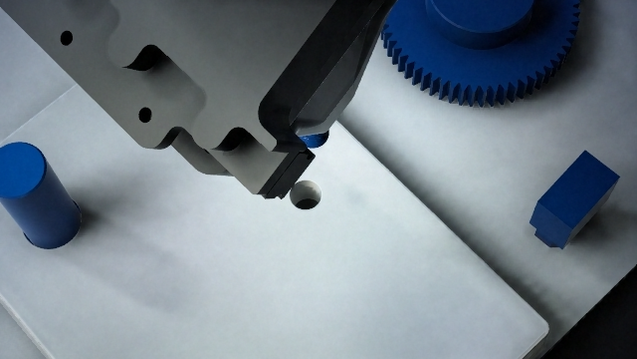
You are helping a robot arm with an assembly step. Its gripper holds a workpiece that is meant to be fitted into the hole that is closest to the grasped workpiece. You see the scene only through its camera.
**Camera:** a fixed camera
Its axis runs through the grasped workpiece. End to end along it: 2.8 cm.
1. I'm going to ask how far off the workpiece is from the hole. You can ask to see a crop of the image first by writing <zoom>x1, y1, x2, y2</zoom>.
<zoom>250, 80, 410, 240</zoom>
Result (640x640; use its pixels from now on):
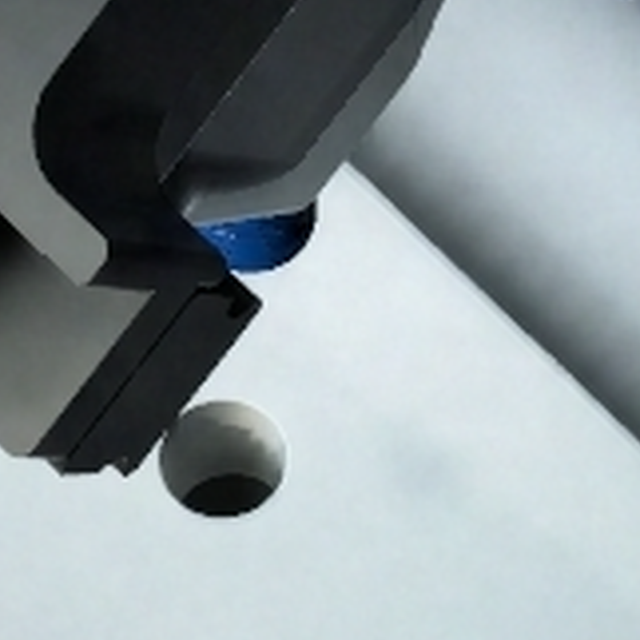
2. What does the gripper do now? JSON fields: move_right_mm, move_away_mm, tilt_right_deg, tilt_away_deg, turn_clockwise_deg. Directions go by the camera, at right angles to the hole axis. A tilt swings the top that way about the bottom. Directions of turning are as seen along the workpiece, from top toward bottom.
{"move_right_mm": -3.7, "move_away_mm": -2.5, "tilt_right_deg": -1, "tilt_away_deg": 0, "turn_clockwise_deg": 0}
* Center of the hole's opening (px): (223, 457)
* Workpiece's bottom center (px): (253, 216)
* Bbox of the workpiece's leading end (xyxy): [189, 158, 317, 274]
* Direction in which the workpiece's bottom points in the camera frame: [0.02, 0.40, 0.92]
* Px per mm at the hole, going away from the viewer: 12.8
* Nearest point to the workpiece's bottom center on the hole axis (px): (199, 256)
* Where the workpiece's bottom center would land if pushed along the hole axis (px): (271, 421)
